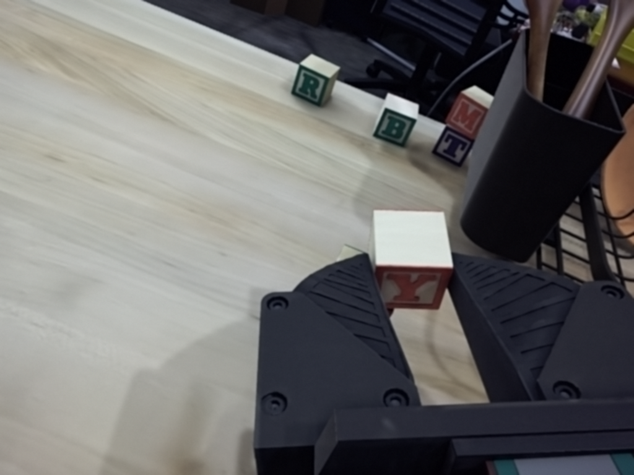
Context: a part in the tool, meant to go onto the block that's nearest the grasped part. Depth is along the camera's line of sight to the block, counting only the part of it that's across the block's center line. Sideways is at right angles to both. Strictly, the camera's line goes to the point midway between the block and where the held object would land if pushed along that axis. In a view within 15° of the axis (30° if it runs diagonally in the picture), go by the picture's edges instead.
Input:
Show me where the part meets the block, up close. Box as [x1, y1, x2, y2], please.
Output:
[280, 190, 480, 390]
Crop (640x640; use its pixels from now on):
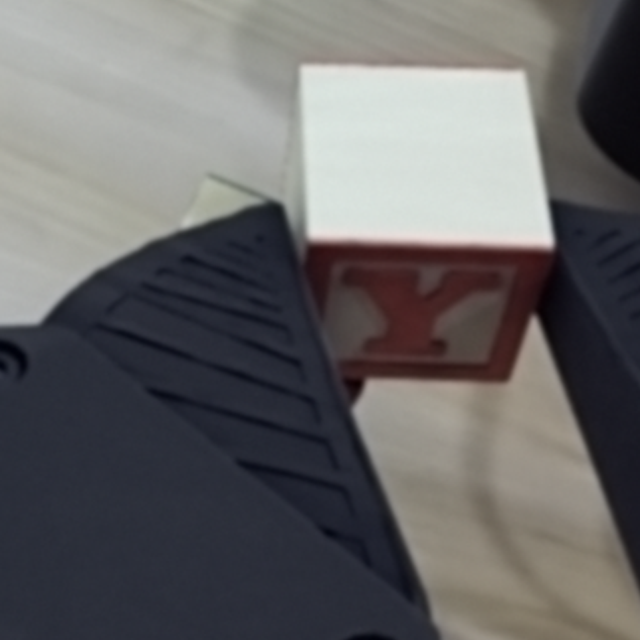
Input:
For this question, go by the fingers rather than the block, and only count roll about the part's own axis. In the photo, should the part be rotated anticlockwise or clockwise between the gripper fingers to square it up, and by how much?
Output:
It should be rotated 5° anticlockwise between the fingers.
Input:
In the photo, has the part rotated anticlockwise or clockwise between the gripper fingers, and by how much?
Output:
It has rotated 5° clockwise between the fingers.
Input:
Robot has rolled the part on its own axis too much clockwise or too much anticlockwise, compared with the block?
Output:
anticlockwise
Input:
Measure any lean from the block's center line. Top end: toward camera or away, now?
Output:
toward
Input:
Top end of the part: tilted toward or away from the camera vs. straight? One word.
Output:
toward
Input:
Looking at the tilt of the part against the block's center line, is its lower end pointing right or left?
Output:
right
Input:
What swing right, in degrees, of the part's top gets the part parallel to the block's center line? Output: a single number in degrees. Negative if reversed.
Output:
12
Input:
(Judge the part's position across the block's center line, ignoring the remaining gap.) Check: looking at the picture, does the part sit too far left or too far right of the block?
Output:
Too far right
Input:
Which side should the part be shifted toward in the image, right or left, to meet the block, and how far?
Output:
Left, 13.7 mm
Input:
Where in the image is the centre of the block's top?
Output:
[281, 275]
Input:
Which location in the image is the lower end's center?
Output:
[389, 287]
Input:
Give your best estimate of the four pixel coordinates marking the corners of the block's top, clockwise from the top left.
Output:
[205, 170], [389, 244], [366, 391], [162, 310]
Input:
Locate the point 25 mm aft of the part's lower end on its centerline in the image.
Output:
[416, 171]
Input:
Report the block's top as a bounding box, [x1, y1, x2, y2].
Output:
[162, 170, 389, 391]
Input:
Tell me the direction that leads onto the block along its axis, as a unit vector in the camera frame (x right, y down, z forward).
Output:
[-0.29, 0.70, 0.65]
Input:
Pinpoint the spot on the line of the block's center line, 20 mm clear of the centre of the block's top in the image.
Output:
[335, 177]
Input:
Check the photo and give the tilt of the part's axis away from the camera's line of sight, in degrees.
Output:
37°
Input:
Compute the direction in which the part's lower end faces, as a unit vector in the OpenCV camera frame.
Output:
[0.00, 0.65, 0.76]
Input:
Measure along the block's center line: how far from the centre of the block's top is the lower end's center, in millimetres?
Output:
7.1 mm
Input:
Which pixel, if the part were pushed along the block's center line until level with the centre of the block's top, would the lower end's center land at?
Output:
[369, 320]
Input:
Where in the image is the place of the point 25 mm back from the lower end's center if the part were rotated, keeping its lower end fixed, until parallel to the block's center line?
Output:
[468, 160]
